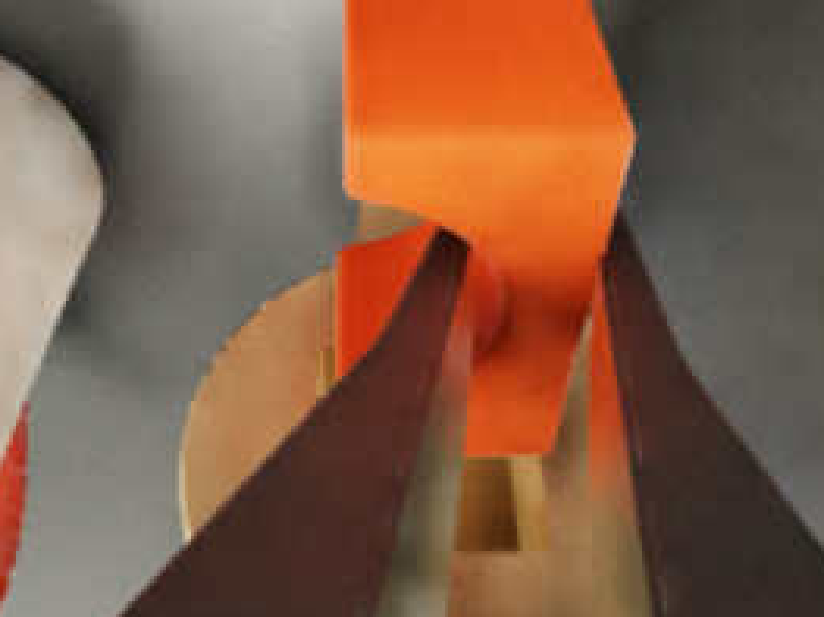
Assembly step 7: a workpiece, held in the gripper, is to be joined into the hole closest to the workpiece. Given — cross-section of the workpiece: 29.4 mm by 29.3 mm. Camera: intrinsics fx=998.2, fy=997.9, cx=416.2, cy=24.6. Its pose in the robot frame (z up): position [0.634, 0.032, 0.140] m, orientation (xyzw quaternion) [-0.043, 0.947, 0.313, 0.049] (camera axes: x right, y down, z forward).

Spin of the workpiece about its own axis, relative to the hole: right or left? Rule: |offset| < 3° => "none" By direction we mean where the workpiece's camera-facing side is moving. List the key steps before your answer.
Across its leading end, its midline runs from (336, 367) to (535, 364)
Matched to the hole, that would run from (336, 365) to (535, 365)
So it's rolled about 1° right
Final answer: none

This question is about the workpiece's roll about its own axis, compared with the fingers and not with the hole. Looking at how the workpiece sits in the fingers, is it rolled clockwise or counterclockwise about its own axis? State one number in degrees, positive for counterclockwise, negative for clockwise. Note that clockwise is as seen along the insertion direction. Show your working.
Across its leading end, its midline runs from (336, 367) to (535, 364)
Square in the fingers, that would run from (338, 350) to (536, 381)
So it's rolled about 11° counterclockwise
Final answer: 11

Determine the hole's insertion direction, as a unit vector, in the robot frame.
[0.00, 1.00, 0.00]

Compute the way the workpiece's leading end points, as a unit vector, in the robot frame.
[0.01, 1.00, 0.00]

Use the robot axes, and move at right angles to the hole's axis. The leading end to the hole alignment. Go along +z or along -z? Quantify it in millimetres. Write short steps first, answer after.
Move right ≈ -0.3 mm, along [-1.00, 0.00, -0.01]
Move to the far side ≈ -10.8 mm, along [0.01, 0.00, -1.00]
z: -0.3 × -0.01 + -10.8 × -1.0 = 10.8 mm
Final answer: +z, 10.8 mm

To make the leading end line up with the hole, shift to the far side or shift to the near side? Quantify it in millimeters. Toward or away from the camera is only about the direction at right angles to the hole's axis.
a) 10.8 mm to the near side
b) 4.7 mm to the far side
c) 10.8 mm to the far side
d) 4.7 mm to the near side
a

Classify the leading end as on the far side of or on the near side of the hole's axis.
Far side
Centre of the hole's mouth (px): (427, 439)
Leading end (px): (436, 365)
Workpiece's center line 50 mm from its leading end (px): (469, 110)
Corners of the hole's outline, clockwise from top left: (320, 345), (522, 344), (552, 550), (311, 555)
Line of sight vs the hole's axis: 31°
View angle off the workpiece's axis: 35°
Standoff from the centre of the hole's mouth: 1.7 mm
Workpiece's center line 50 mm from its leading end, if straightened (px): (463, 109)
